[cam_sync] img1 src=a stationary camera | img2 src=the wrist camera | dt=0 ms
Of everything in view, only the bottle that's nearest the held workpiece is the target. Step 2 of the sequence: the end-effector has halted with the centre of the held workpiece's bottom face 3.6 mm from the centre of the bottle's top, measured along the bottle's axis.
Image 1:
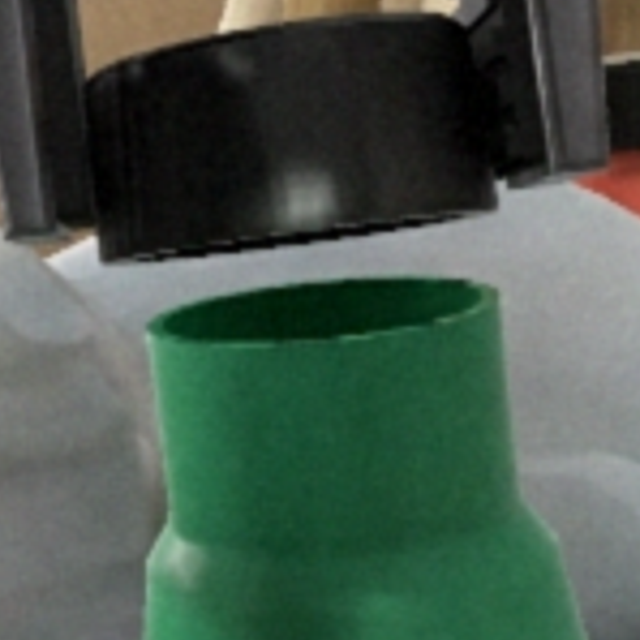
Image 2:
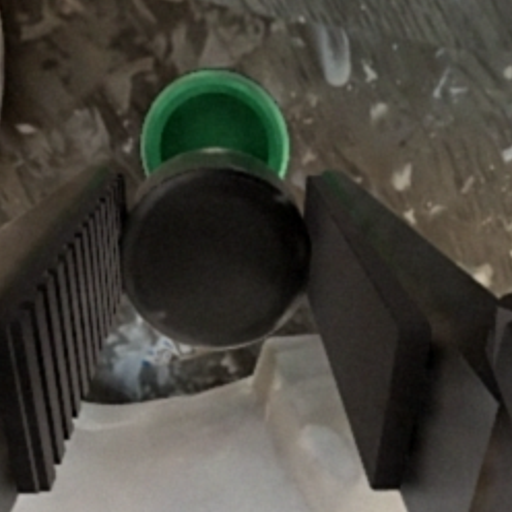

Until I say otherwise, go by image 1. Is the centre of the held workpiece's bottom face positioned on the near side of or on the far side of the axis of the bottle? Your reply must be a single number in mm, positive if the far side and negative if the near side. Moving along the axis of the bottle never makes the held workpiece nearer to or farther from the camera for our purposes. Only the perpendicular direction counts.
16.5
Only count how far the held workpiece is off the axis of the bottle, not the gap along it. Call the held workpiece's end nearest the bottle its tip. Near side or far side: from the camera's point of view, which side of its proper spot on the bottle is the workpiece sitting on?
Far side
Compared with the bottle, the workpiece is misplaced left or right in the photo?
Left
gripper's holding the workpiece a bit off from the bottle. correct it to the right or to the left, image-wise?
to the right
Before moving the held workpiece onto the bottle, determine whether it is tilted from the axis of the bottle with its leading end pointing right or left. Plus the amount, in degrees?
2° right
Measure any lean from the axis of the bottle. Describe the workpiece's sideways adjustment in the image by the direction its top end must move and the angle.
Right, 2°
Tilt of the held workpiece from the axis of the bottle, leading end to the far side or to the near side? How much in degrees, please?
10° to the near side
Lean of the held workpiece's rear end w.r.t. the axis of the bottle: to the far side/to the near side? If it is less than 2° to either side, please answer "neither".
far side
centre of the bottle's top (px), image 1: (318, 308)
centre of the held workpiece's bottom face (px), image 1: (294, 239)
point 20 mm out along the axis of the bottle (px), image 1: (290, 67)
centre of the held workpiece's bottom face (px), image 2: (215, 236)
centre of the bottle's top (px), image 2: (214, 151)
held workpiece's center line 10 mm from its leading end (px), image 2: (215, 253)
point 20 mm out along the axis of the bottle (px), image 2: (213, 153)
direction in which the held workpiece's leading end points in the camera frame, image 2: [-0.06, -0.46, 0.88]
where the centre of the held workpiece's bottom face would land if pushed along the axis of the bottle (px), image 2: (215, 233)
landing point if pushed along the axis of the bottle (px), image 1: (298, 278)
